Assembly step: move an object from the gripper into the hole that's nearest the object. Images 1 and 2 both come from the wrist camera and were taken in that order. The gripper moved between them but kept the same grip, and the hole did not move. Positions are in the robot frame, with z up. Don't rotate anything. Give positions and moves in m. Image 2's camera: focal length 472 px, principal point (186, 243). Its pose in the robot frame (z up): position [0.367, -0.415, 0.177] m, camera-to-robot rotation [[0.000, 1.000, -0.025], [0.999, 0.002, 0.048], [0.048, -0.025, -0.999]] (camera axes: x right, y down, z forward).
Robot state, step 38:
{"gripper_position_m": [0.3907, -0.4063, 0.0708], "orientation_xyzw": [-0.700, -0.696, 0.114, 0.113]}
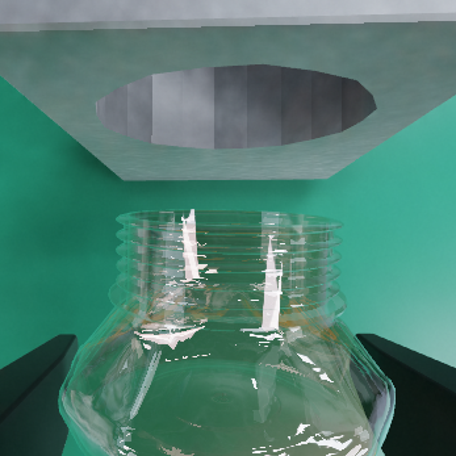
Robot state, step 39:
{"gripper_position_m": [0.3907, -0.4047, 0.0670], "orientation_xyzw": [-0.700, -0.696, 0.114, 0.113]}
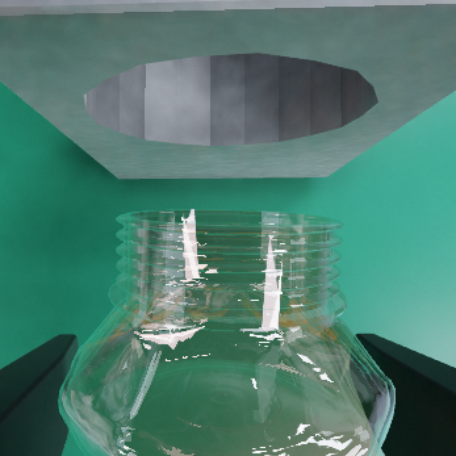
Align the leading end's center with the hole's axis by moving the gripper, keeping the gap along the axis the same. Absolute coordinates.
[0.3907, -0.4049, 0.0670]
